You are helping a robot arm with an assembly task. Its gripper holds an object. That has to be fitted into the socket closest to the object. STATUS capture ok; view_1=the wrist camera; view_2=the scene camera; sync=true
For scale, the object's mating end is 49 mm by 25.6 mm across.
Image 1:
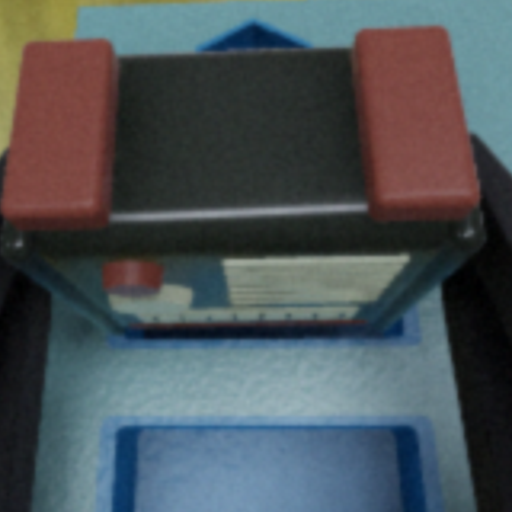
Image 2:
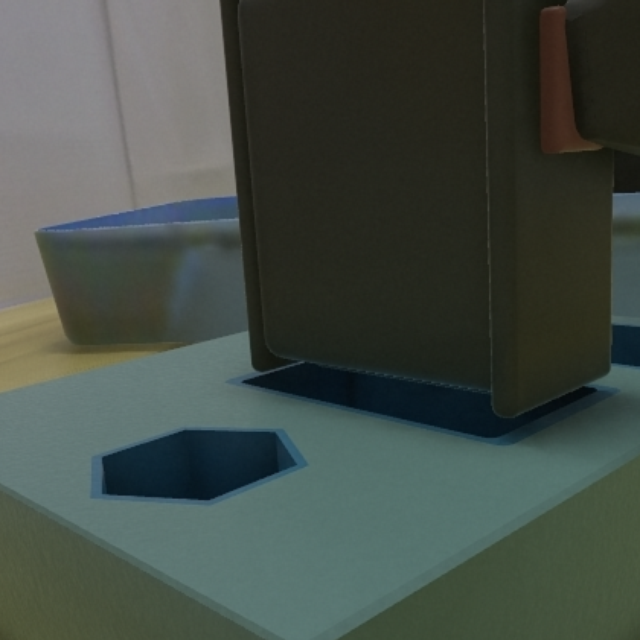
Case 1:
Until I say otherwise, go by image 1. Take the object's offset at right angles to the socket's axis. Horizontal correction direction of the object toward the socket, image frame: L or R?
R

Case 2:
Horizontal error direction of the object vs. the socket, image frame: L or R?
L

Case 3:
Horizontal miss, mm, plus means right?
-2.6 mm
